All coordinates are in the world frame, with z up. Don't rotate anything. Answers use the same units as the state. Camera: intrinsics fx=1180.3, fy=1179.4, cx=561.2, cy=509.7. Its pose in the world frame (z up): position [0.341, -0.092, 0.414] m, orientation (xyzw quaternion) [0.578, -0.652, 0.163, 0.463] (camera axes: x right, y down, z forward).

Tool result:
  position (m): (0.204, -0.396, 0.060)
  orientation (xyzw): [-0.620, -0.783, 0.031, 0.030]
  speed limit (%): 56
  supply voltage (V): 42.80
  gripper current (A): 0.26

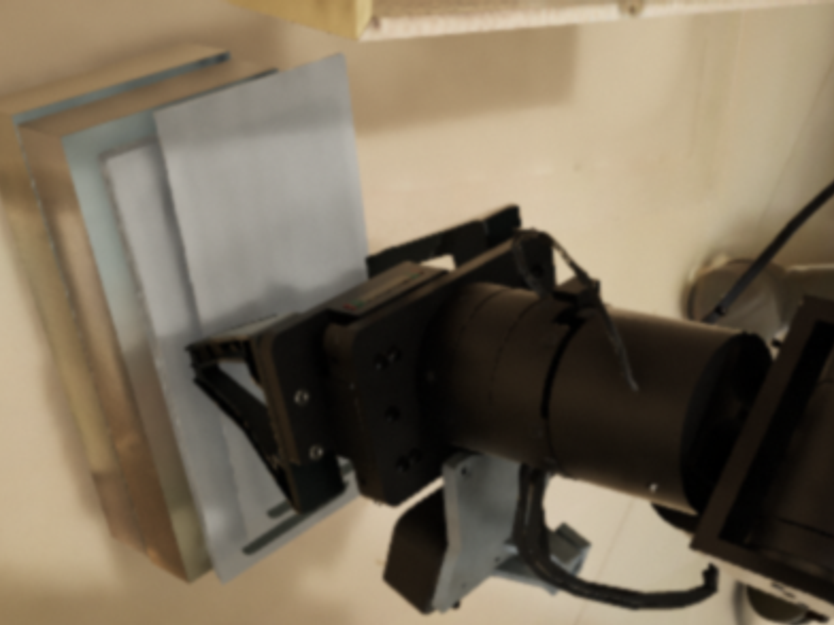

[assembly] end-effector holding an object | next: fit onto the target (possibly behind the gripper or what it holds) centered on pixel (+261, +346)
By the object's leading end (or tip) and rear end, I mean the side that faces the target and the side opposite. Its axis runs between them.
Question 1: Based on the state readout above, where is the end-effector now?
(0.204, -0.396, 0.060)

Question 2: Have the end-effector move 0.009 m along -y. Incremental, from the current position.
(0.000, -0.009, 0.000)
